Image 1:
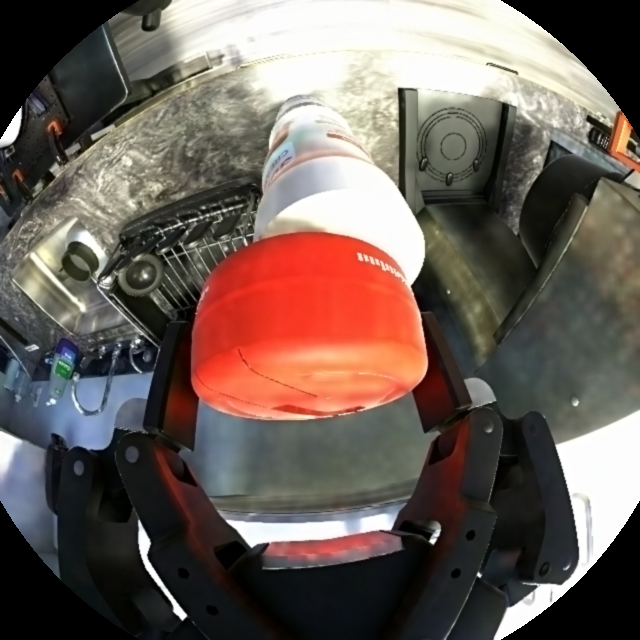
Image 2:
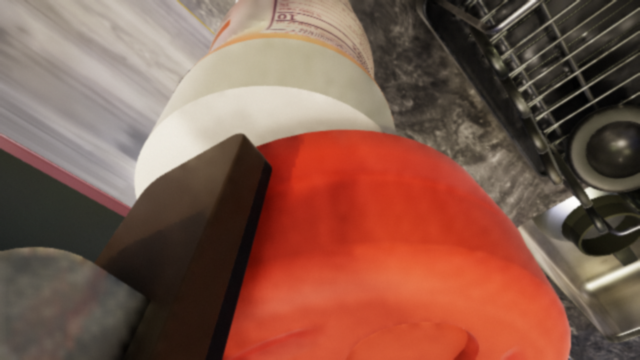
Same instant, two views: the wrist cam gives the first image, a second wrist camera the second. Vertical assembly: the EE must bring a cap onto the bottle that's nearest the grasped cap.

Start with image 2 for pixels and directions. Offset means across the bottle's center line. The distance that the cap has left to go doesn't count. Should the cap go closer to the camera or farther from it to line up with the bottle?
Closer
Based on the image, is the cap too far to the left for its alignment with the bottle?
No
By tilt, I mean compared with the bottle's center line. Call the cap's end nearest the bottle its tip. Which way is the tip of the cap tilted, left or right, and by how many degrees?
Left, 4 degrees
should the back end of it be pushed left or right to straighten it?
left
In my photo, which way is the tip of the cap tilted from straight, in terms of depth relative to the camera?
Away from the camera
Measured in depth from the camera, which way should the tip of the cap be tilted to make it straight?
Toward the camera
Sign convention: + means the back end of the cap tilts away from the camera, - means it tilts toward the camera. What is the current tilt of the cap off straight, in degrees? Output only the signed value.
-3
